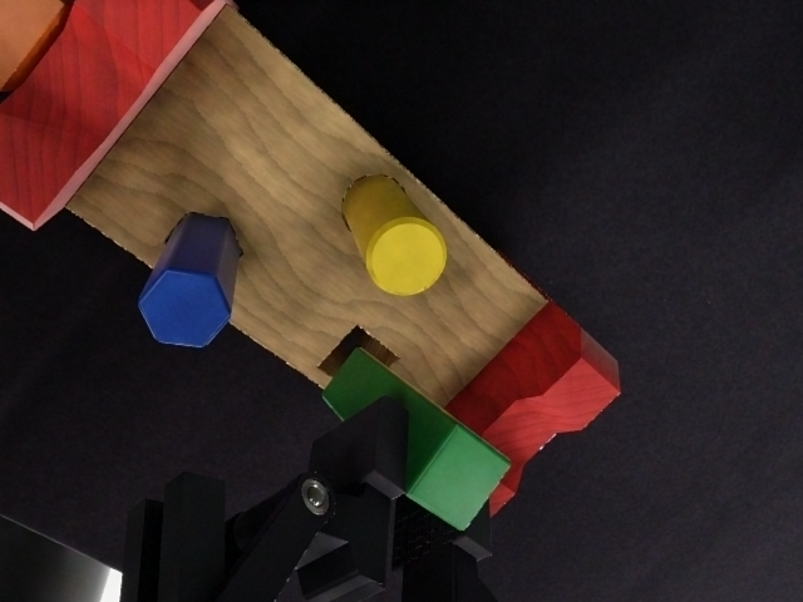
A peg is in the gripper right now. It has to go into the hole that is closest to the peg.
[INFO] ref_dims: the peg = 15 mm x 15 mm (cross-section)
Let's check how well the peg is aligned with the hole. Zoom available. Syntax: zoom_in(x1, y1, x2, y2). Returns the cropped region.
zoom_in(210, 260, 530, 580)
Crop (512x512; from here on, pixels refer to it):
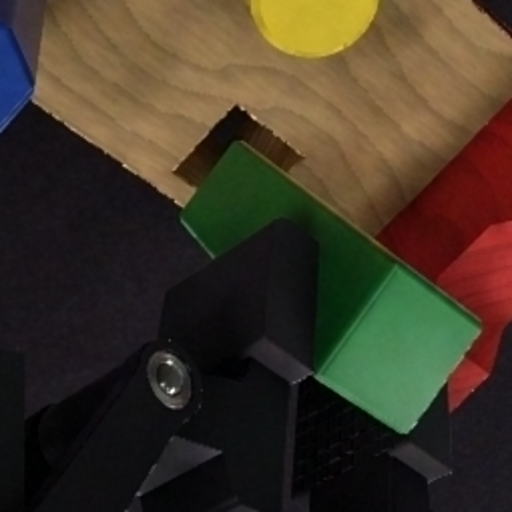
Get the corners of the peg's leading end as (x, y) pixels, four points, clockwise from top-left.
(235, 135), (305, 187), (247, 266), (174, 215)
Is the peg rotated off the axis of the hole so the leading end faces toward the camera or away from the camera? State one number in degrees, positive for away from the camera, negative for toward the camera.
8
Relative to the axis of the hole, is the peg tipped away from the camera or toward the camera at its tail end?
toward
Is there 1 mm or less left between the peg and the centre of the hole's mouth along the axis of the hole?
no
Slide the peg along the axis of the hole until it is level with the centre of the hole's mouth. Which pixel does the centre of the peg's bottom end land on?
(229, 155)
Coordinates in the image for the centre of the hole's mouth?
(239, 164)
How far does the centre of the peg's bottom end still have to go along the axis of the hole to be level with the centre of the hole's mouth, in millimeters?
16 mm
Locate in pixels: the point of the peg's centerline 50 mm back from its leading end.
(387, 336)
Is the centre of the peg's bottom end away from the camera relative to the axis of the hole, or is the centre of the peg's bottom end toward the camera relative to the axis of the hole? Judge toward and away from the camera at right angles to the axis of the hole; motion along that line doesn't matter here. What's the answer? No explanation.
toward
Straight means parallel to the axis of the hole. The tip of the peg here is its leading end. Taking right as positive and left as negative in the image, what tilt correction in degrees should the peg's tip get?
14°
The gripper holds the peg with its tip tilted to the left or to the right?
The tip is tilted to the left.
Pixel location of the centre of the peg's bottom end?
(241, 201)
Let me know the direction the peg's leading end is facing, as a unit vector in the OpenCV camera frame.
[-0.38, -0.18, 0.91]
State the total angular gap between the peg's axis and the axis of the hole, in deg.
16°
